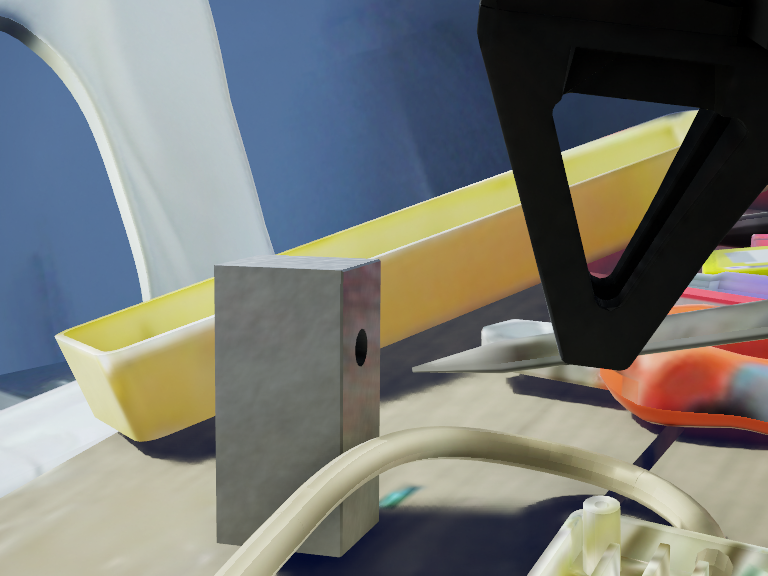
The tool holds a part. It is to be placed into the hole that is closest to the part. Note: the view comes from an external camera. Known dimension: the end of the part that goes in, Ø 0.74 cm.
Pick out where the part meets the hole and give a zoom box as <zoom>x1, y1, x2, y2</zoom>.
<zoom>280, 240, 600, 560</zoom>
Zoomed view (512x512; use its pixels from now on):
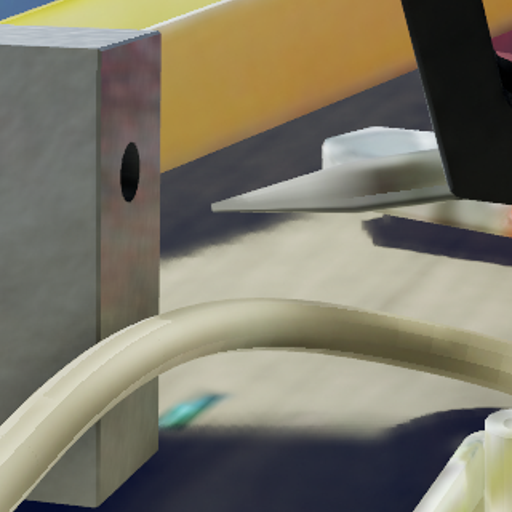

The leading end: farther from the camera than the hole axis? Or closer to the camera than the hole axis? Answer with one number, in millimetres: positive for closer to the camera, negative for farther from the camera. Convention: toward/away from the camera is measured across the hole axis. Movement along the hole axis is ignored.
3.2

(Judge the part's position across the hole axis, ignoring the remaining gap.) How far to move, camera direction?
3.2 mm away from the camera.

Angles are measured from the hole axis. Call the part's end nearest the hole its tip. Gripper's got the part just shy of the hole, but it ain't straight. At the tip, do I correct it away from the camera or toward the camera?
Away

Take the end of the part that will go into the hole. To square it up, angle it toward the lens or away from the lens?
Away from the lens

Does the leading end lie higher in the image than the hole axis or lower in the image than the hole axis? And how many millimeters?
Lower, 4.2 mm

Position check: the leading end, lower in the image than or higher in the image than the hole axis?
Lower
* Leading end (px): (211, 207)
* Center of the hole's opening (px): (130, 172)
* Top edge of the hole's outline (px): (132, 141)
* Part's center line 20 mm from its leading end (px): (354, 187)
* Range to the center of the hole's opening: 28.4 cm
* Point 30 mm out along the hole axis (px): (336, 184)
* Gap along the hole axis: 13.3 mm
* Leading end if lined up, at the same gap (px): (220, 177)
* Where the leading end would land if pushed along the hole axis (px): (121, 201)
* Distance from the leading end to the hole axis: 5.3 mm
